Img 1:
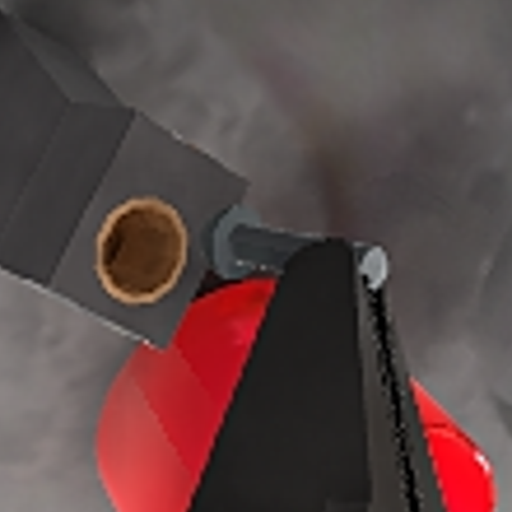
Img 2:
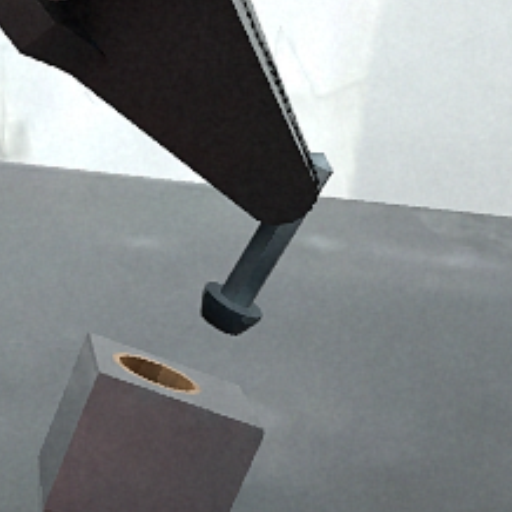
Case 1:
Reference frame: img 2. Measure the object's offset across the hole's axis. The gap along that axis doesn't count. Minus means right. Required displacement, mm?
5 mm

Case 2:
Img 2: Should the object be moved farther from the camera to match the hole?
Yes

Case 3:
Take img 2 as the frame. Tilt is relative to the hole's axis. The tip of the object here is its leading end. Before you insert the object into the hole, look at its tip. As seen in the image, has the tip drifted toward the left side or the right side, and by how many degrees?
The left side, 7.4 degrees

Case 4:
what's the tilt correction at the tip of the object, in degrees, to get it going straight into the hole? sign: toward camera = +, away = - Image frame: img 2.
+8.7°
